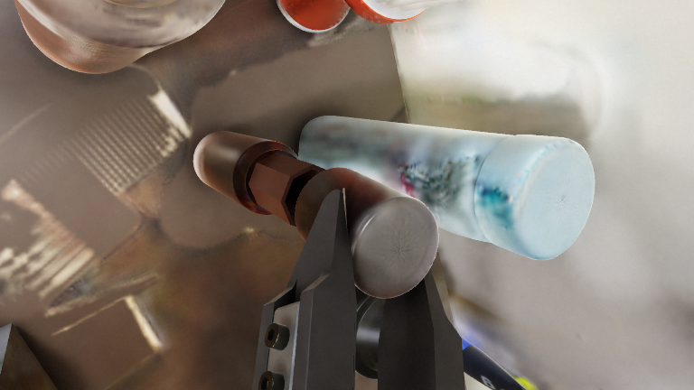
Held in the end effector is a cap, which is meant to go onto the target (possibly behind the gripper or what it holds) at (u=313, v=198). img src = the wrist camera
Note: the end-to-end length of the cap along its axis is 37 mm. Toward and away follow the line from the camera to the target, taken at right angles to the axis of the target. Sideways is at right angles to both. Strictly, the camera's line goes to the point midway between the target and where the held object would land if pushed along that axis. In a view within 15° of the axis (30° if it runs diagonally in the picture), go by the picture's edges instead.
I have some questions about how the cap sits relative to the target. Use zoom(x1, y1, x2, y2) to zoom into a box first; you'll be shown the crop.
zoom(220, 80, 430, 290)
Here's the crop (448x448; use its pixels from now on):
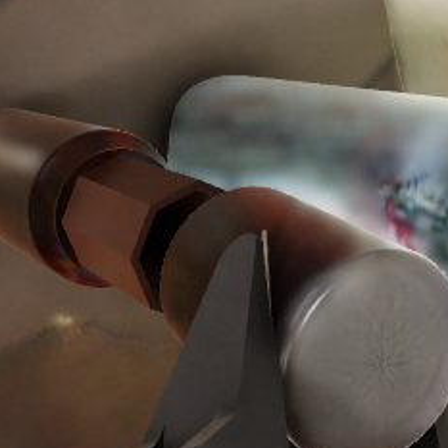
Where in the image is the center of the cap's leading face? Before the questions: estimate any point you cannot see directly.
[245, 276]
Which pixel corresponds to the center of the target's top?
[198, 252]
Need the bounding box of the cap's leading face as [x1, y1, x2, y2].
[159, 185, 323, 364]
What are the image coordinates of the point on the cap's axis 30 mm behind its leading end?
[348, 342]
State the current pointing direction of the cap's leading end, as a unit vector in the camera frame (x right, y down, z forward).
[-0.47, -0.26, 0.84]
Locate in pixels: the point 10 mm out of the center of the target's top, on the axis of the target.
[227, 265]
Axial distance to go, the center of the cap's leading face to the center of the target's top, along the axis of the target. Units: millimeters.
12.3 mm
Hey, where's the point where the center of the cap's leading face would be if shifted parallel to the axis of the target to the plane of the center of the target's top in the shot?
[209, 260]
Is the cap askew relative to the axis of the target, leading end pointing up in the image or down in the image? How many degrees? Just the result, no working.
Up, 4 degrees
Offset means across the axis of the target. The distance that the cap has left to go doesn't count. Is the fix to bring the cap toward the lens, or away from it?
Toward the lens, 2.5 mm.
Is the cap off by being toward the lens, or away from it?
Away from the lens, 2.5 mm.
